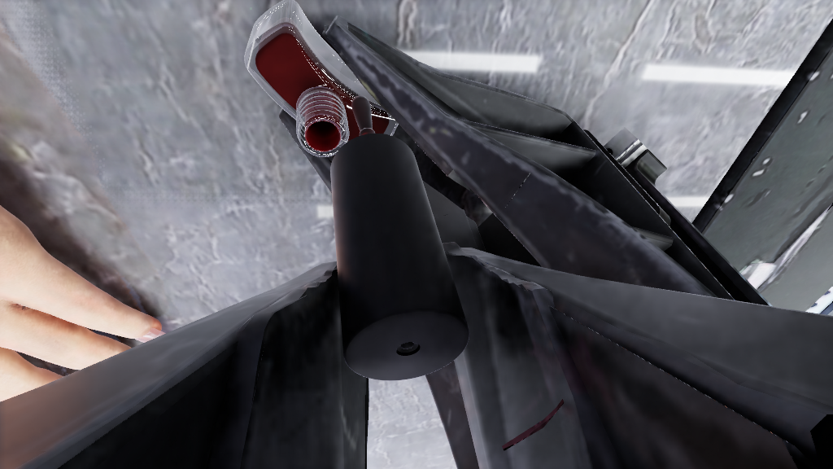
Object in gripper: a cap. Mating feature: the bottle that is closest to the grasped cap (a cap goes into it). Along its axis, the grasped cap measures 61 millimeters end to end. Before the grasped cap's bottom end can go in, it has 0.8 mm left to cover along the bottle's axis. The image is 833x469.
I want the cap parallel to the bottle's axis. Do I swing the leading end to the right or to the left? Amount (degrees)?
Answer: Right, 1.1°
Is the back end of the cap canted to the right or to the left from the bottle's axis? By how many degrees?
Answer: Right, 1.1°
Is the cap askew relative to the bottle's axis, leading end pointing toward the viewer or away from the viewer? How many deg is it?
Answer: Toward, 2.7°
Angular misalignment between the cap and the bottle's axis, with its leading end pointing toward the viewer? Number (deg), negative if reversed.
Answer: 2.7
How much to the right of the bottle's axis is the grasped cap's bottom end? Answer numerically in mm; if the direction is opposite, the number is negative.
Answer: 9
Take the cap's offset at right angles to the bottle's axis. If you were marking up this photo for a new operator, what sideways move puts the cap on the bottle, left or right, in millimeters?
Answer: Left, 9 mm
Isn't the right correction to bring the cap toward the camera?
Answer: No
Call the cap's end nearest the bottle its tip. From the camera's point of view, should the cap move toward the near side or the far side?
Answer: Toward the far side.
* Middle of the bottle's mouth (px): [323, 136]
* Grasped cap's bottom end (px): [360, 102]
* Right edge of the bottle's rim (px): [339, 135]
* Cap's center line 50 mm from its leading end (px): [393, 279]
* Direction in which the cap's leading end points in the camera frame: [-0.18, -0.69, 0.70]
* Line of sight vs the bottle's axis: 28.7°
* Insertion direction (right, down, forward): [-0.16, -0.65, 0.74]
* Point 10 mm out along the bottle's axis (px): [323, 160]
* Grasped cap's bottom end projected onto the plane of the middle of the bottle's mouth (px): [360, 100]
